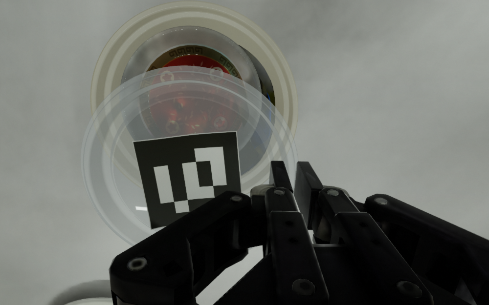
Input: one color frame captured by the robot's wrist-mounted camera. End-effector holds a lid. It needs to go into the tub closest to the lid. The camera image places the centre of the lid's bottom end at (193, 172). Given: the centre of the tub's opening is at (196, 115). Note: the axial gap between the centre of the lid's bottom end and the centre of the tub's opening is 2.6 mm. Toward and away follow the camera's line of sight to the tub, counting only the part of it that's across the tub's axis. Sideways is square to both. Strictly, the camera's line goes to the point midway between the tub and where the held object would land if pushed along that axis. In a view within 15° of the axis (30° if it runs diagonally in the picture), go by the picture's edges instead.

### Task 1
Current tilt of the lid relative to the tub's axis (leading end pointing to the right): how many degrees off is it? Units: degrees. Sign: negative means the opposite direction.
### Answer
-1
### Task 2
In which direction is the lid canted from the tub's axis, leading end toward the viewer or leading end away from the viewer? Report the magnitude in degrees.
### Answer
Toward, 1°
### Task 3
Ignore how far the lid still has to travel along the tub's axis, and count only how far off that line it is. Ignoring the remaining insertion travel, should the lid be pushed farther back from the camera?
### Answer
No.
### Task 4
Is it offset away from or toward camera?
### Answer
Away
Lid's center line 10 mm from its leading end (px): (191, 179)
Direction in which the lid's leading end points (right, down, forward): [-0.04, -0.36, 0.93]
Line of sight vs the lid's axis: 26°
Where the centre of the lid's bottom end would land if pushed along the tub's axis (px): (194, 170)
